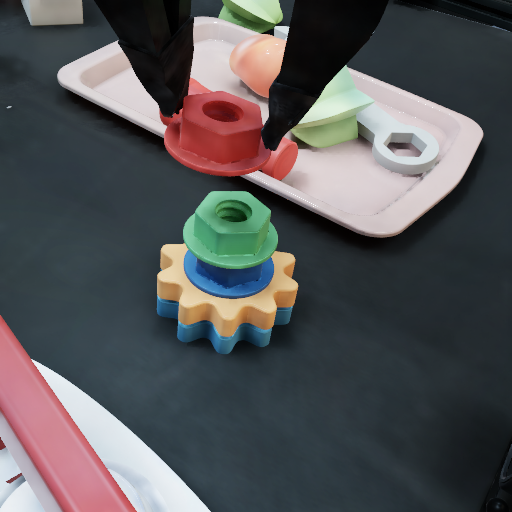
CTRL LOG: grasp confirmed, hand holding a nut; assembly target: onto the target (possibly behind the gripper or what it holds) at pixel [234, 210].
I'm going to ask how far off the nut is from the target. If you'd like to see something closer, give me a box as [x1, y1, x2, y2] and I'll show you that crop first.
[120, 40, 350, 270]
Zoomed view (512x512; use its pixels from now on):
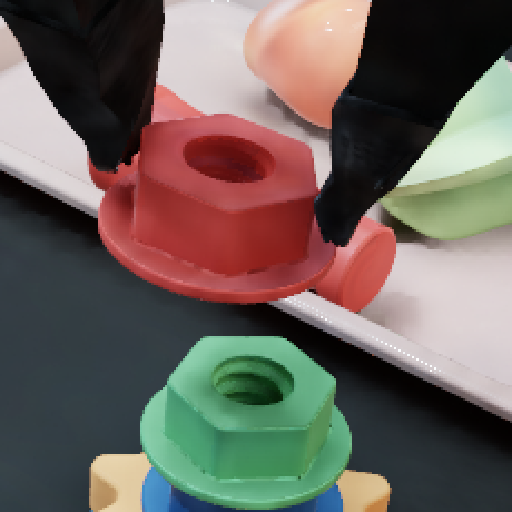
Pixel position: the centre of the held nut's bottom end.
(217, 236)
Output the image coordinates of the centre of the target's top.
(254, 379)
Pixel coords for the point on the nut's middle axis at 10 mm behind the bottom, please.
(227, 174)
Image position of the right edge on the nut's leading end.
(335, 255)
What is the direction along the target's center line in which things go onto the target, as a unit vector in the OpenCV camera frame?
[-0.12, 0.75, 0.65]
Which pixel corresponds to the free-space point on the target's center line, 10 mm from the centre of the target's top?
(260, 327)
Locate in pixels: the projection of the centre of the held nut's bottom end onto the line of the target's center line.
(271, 236)
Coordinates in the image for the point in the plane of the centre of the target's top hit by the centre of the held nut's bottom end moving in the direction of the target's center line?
(204, 379)
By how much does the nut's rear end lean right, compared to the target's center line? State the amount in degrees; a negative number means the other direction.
+3
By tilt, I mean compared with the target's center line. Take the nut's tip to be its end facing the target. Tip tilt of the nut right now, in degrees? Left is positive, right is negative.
+3°
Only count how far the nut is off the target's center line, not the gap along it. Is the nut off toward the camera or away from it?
toward
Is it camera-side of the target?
Yes.
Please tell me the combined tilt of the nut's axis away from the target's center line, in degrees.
3 degrees
